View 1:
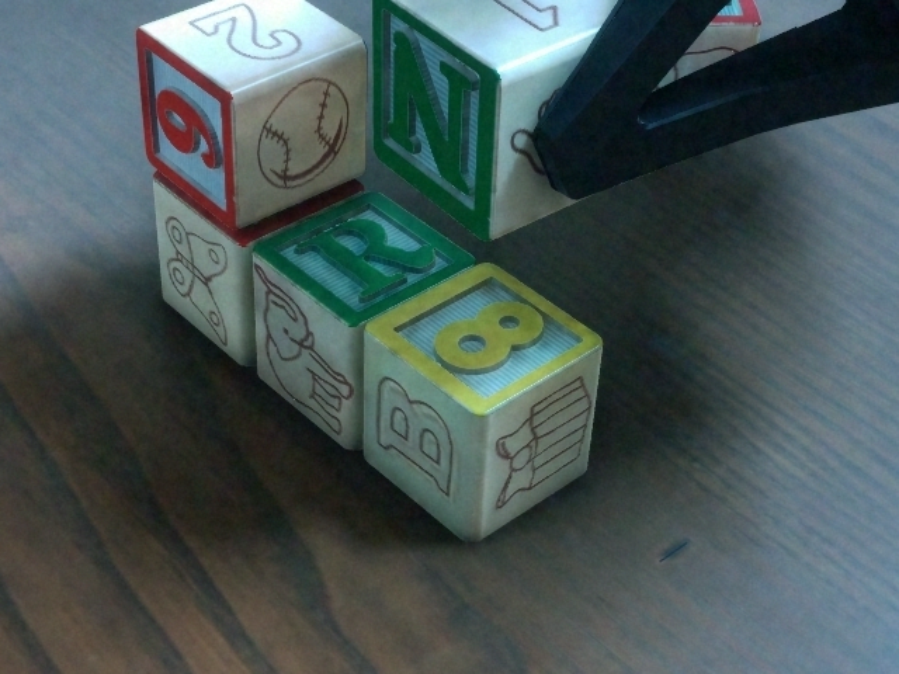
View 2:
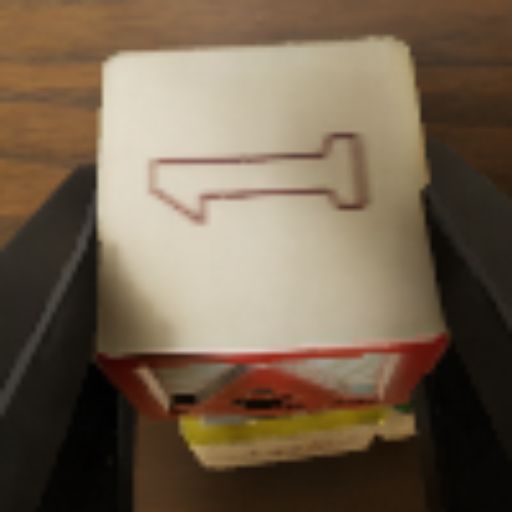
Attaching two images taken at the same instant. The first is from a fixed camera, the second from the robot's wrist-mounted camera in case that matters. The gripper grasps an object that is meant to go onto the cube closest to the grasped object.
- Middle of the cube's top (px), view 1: (483, 333)
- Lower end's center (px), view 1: (504, 168)
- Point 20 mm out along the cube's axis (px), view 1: (490, 237)
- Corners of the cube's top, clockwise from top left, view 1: (356, 325), (488, 257), (611, 341), (479, 419)
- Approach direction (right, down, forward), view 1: [-0.04, 0.77, 0.64]
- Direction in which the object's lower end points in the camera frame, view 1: [-0.03, 0.76, 0.64]
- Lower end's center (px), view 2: (269, 289)
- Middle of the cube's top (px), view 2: (274, 340)
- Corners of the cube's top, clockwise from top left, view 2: (163, 257), (359, 232), (393, 423), (182, 451)
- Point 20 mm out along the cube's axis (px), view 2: (272, 304)
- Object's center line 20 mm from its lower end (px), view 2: (265, 228)
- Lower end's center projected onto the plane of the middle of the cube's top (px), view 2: (273, 351)
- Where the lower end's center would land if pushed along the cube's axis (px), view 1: (492, 330)
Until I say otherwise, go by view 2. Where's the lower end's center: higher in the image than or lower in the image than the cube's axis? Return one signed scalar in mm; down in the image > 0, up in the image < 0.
1.7
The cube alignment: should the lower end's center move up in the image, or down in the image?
Up
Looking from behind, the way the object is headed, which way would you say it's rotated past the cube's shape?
Clockwise.
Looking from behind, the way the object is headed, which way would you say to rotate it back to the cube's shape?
Counterclockwise.
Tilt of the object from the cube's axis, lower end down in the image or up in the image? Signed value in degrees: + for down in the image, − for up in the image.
1
